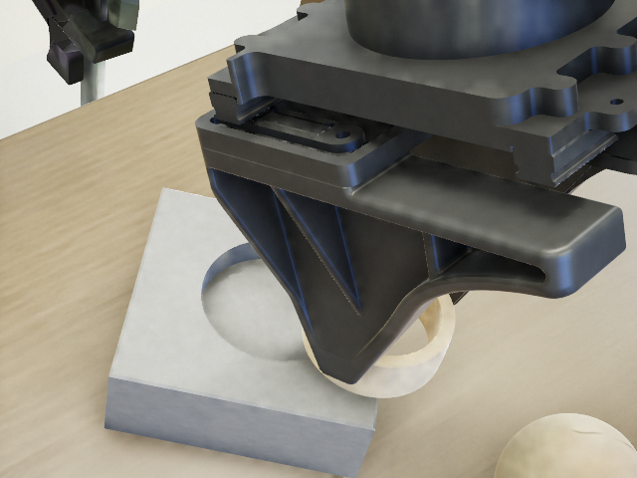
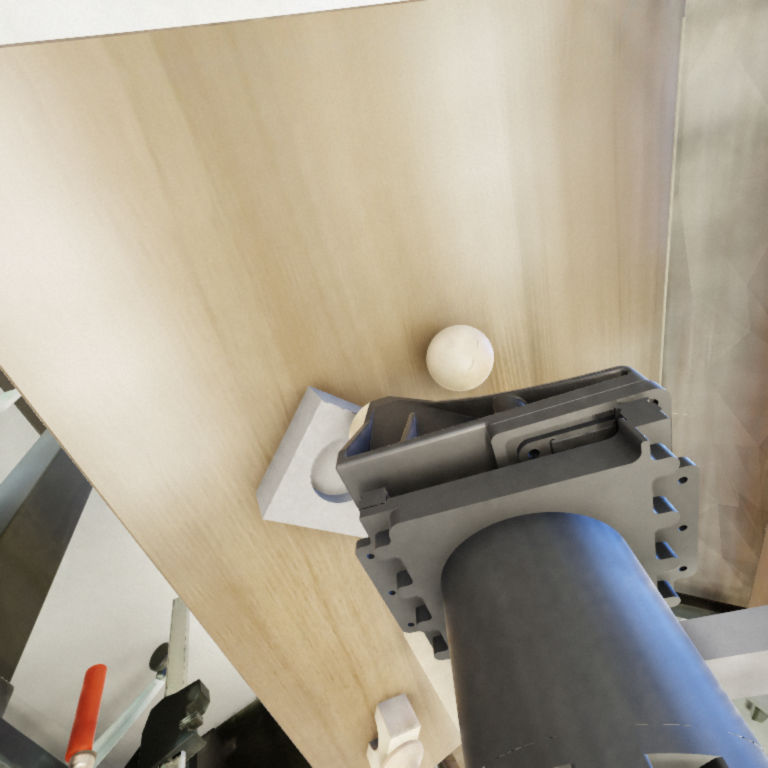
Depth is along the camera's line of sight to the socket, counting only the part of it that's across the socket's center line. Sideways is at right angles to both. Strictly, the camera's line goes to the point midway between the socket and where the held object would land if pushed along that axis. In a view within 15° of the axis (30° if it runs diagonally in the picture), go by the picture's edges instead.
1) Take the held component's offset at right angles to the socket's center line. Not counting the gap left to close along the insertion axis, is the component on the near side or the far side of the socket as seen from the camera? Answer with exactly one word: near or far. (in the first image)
near
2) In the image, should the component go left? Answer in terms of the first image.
Yes
